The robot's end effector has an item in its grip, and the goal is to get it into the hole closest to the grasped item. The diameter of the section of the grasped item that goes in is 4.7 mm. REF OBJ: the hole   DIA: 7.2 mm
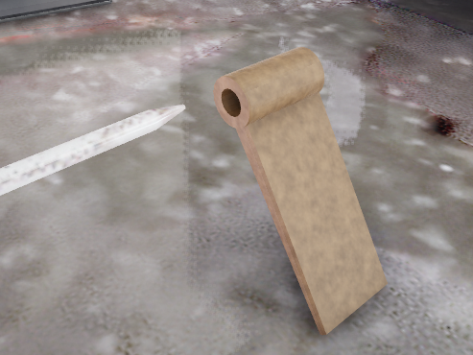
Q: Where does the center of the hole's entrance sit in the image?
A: (230, 102)
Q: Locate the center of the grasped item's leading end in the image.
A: (183, 106)
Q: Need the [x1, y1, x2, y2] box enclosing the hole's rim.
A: [221, 88, 241, 116]
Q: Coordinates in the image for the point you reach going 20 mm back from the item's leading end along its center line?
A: (106, 137)
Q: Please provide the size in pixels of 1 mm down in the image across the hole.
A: 4.1
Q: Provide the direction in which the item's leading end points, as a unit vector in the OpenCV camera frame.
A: [0.71, -0.35, 0.61]
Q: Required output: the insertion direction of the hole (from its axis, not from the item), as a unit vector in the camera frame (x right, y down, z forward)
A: [0.70, -0.35, 0.62]
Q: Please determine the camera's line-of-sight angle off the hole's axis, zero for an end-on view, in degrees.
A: 55.6
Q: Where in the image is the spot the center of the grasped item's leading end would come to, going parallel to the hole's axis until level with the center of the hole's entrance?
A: (224, 90)
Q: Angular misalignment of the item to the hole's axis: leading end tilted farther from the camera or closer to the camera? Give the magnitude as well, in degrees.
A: 1.0 degrees closer
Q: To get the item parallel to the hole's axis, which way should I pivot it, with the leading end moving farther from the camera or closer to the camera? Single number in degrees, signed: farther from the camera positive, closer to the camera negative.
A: 1.0
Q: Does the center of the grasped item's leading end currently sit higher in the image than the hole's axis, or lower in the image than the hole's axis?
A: higher
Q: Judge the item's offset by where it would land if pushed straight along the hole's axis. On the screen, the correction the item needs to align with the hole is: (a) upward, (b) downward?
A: (b) downward
